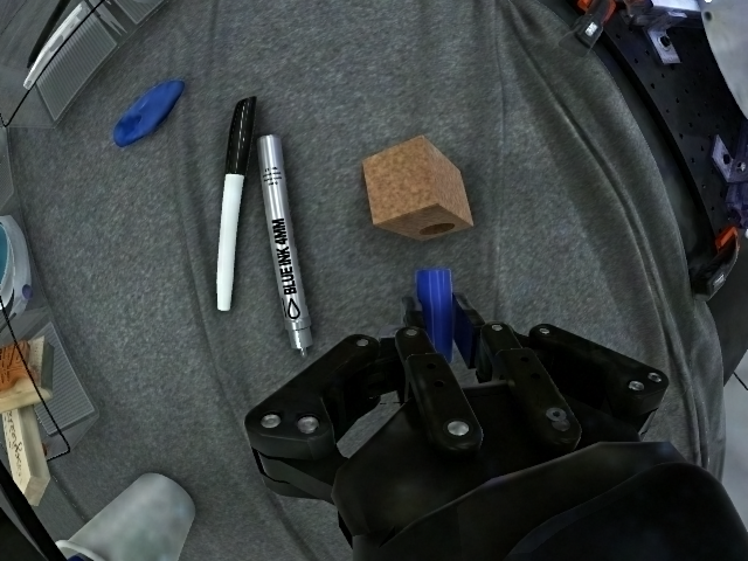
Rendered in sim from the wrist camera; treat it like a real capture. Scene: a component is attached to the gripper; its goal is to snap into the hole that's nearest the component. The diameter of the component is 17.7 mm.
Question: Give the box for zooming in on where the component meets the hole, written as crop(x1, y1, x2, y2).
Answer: crop(320, 140, 550, 370)
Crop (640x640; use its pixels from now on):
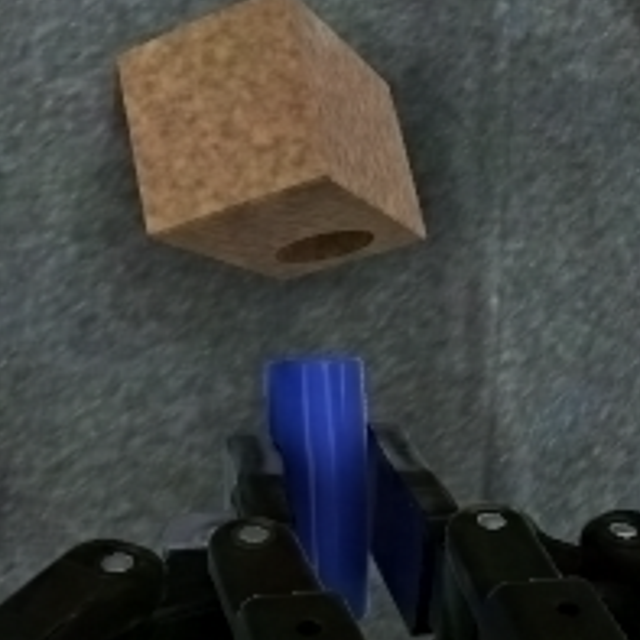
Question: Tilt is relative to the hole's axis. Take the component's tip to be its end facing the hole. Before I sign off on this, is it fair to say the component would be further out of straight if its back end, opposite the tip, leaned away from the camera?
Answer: Yes
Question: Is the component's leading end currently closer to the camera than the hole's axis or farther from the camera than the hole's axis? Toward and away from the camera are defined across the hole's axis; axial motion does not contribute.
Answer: closer
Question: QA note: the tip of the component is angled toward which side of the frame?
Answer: Right
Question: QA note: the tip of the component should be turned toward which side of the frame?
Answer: Left
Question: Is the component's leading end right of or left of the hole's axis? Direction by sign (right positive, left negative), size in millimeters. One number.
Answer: -6.1
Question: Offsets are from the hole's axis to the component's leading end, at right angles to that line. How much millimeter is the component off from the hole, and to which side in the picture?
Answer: 6.1 mm to the left
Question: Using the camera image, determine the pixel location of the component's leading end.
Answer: (313, 359)
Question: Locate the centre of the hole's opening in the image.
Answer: (324, 247)
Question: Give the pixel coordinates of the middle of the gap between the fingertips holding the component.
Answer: (316, 478)
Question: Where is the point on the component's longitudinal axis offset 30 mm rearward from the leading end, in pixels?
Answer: (320, 527)
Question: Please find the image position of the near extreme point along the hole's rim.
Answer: (322, 233)
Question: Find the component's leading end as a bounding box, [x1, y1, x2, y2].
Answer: [264, 356, 361, 361]
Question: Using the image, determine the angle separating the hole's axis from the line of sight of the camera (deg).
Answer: 75°
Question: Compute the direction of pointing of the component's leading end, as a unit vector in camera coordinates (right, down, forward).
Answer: [-0.05, -1.00, -0.02]
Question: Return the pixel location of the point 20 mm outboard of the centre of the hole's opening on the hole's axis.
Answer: (345, 350)
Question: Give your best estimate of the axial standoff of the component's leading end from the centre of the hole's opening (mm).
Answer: 21.6 mm
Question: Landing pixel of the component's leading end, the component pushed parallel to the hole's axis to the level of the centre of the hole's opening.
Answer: (290, 243)
